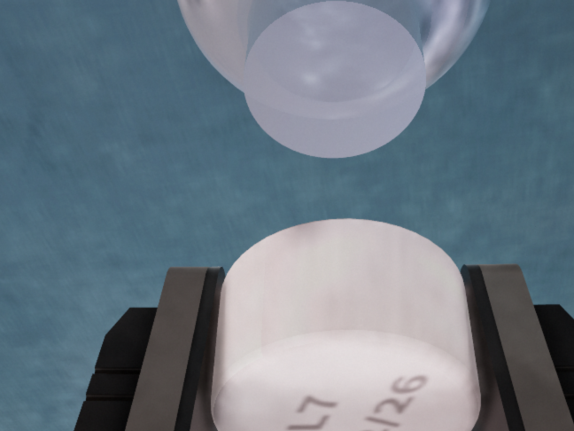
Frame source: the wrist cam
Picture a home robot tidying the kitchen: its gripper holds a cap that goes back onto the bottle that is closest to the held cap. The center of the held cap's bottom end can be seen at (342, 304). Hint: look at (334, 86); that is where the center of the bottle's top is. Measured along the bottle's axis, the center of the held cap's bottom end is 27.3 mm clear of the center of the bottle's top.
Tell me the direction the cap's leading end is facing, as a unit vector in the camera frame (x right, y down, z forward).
[0.00, -0.73, 0.68]
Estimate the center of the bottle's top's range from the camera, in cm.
10.9 cm
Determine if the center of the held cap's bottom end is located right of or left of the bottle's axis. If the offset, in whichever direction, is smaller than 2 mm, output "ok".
ok
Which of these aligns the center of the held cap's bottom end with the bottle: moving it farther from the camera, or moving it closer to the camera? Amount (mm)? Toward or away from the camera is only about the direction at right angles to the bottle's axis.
closer, 16 mm
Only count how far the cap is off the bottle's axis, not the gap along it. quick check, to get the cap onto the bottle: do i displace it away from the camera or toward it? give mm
toward the camera, 16 mm
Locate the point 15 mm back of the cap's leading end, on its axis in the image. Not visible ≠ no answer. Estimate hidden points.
(345, 402)
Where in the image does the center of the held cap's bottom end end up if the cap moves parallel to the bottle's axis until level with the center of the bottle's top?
(338, 171)
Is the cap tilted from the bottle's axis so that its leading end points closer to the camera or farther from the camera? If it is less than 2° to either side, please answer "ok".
ok
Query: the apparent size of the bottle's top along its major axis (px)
183 px
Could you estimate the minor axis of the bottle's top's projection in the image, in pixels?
155 px
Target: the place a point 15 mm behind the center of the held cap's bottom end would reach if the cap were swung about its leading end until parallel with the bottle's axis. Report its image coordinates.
(344, 402)
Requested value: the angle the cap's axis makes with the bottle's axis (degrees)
1°
